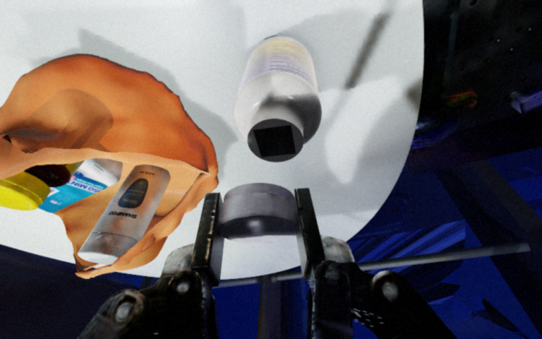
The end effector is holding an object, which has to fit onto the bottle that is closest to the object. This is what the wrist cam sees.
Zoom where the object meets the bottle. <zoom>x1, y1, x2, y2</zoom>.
<zoom>170, 90, 380, 300</zoom>
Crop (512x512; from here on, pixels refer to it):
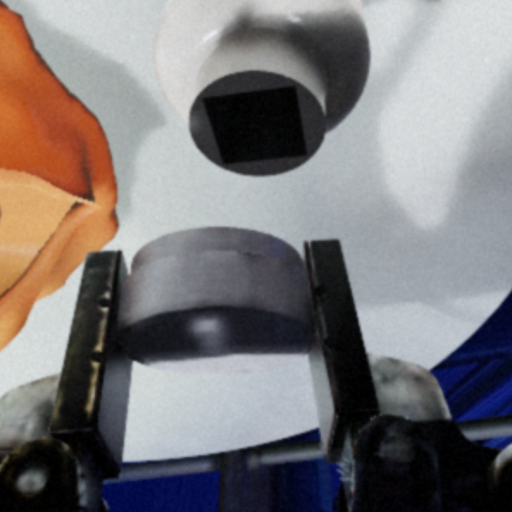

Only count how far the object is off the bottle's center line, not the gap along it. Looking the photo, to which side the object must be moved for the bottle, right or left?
Right

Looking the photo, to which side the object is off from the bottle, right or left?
Left

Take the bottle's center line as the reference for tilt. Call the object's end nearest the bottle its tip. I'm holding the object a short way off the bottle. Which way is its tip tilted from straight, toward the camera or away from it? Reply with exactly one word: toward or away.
toward

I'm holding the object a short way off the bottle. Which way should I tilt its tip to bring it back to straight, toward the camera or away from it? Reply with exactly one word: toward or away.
away

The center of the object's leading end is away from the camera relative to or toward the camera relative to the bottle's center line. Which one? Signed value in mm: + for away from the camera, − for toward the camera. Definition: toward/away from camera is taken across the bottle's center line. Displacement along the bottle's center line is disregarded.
14.2

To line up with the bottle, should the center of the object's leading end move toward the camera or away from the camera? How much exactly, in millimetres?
Toward, 14.2 mm

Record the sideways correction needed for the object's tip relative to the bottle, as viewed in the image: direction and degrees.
Right, 5°

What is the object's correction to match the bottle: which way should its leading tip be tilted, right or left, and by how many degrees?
Right, 5 degrees

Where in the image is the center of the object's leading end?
(217, 270)

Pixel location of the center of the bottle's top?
(256, 128)

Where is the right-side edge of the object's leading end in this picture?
(302, 270)

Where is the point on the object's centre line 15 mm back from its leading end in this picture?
(217, 339)

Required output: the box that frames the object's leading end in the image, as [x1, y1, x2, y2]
[131, 227, 303, 304]

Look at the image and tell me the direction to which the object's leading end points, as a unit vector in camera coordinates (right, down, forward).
[-0.03, -0.82, 0.57]

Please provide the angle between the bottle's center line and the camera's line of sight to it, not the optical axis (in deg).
40°

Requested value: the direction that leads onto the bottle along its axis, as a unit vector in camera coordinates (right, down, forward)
[0.06, -0.73, 0.68]

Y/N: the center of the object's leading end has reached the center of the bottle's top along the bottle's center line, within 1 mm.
No

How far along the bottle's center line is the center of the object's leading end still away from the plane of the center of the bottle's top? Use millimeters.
30.8 mm

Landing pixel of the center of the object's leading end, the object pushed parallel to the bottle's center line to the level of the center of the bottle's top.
(229, 169)
